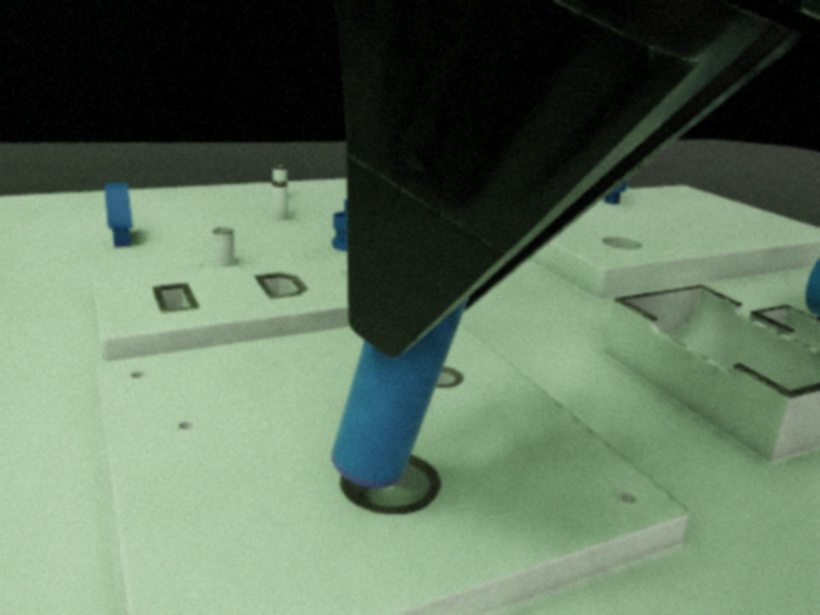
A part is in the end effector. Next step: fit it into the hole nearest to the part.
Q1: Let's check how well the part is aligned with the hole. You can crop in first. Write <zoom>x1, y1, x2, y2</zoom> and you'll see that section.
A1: <zoom>170, 300, 440, 570</zoom>
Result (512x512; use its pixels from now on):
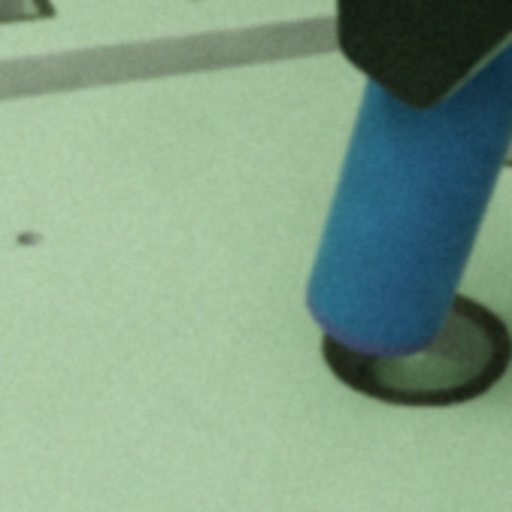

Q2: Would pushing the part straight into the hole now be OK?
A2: Not yet. Swing the part's upper end 12° to the left and 6° further from the camera, pivoting on its leading end. Shift the part 5.1 mm to the right and 1.9 mm further from the camera. Then push it straight in.

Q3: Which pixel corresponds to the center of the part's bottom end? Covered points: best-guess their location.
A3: (374, 307)

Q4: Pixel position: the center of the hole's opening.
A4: (418, 342)

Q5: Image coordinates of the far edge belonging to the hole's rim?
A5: (419, 298)

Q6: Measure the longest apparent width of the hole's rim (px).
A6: 150

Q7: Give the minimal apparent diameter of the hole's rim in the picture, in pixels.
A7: 93

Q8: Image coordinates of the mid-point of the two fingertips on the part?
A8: (444, 56)

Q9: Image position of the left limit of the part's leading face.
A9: (304, 292)

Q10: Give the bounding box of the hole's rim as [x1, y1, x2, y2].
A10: [344, 298, 493, 391]

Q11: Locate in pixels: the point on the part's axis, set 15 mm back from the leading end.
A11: (408, 203)

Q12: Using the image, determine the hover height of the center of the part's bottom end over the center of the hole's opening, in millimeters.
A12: 6.1

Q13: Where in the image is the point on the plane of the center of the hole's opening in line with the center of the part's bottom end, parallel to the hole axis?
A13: (372, 351)

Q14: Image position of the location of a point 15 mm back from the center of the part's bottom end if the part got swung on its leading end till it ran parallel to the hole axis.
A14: (378, 191)
